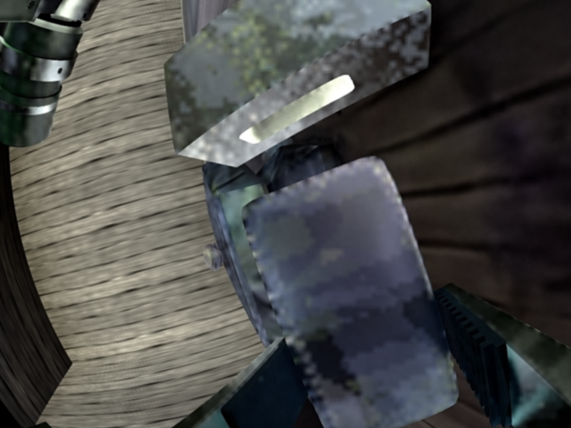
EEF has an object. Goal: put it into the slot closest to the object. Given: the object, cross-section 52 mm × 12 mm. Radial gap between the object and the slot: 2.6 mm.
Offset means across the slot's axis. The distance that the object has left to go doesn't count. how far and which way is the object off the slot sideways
5.1 mm left
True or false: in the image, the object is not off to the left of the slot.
False
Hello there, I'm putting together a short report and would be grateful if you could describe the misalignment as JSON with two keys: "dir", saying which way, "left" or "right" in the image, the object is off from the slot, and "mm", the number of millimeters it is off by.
{"dir": "left", "mm": 5.1}
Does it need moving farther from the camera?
Yes.
